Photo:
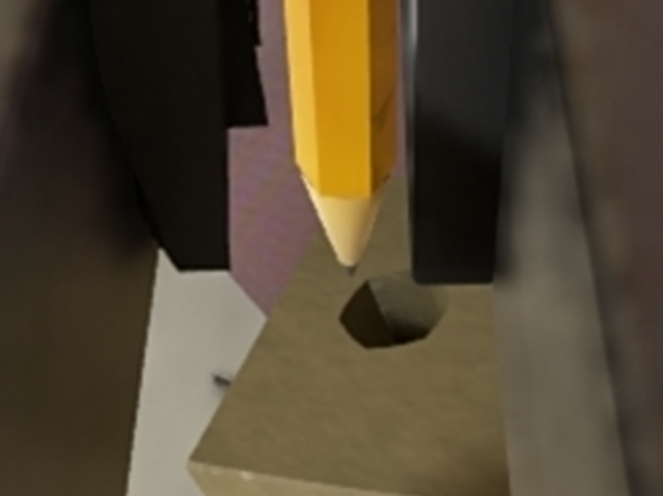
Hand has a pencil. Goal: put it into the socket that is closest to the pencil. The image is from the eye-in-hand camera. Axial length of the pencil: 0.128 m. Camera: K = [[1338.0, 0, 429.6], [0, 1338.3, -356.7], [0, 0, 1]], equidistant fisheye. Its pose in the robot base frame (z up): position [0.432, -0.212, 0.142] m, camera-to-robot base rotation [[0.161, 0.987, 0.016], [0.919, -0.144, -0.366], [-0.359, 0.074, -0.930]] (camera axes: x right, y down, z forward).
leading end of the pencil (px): [350, 274]
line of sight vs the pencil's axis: 33°
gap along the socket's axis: 6 mm
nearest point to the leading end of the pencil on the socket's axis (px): [377, 267]
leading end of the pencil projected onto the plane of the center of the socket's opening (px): [368, 314]
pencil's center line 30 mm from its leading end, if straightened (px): [239, 11]

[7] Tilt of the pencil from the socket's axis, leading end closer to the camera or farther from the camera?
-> farther

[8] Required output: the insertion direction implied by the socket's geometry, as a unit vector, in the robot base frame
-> [0.95, 0.00, -0.30]

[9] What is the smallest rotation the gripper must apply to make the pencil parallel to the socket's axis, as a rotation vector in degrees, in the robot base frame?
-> [6, -7, 18]

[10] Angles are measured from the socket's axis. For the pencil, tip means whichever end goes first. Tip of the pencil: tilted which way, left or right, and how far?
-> 11° to the left

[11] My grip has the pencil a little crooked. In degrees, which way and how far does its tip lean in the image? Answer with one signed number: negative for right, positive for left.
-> 11°

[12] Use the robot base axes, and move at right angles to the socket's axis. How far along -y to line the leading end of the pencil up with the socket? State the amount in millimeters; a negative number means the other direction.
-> -2
